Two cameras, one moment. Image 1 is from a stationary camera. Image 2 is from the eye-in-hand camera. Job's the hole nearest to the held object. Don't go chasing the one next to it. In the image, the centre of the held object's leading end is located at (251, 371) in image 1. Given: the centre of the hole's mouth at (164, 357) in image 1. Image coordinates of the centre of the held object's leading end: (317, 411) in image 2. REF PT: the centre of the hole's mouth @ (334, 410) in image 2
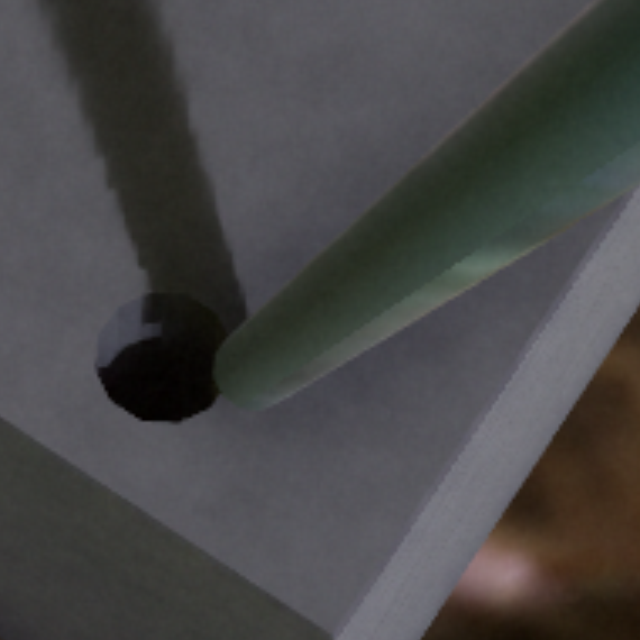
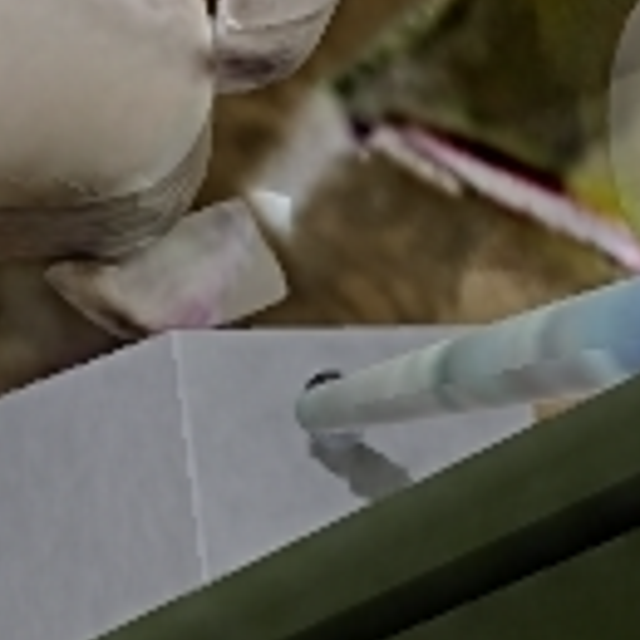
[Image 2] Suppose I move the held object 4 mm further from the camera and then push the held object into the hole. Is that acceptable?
No. Tilt the held object's back end 17.1° further from the camera, pivoting on its leading end. Then make that move, and slide it straight in.
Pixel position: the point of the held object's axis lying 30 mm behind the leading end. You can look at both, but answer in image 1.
(517, 177)
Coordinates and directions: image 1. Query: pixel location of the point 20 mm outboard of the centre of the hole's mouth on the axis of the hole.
(166, 196)
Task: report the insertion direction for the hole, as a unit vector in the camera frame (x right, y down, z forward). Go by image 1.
[-0.01, 0.39, 0.92]
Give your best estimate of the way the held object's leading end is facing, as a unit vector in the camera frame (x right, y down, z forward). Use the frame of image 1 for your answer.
[-0.29, 0.30, 0.91]
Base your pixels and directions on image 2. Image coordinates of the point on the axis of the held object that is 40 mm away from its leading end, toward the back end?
(531, 360)
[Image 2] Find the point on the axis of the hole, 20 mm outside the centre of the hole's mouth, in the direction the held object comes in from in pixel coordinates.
(497, 355)
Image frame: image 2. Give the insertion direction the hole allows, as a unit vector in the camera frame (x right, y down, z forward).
[-0.66, 0.24, 0.71]
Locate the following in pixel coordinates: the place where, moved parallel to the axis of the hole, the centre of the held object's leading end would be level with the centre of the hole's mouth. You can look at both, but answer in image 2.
(291, 420)
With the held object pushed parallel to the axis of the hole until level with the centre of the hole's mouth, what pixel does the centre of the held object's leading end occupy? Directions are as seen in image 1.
(248, 395)
